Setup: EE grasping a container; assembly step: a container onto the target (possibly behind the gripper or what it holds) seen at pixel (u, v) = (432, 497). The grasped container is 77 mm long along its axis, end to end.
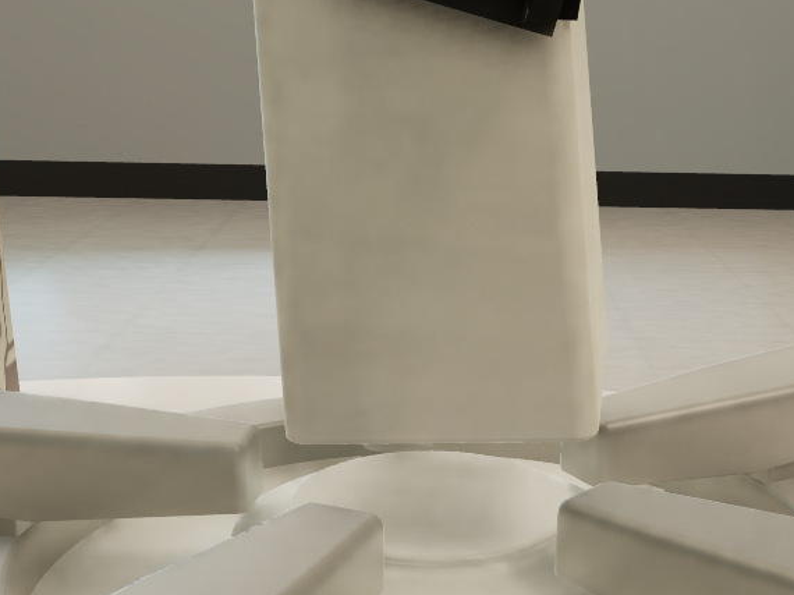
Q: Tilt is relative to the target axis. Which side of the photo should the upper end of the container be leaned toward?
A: The right.
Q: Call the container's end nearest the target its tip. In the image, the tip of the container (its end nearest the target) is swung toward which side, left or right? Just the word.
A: right
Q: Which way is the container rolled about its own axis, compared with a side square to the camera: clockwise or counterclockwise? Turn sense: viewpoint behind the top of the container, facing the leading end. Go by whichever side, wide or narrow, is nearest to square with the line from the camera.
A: clockwise
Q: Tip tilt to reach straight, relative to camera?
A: 3.2° toward the camera.
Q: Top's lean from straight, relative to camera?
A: 3.2° toward the camera.
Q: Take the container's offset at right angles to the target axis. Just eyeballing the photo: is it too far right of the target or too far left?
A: It's too far right.
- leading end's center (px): (459, 388)
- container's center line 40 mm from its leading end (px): (433, 37)
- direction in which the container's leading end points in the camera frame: [0.06, 0.90, 0.43]
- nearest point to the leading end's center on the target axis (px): (433, 386)
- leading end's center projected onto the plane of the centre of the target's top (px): (457, 500)
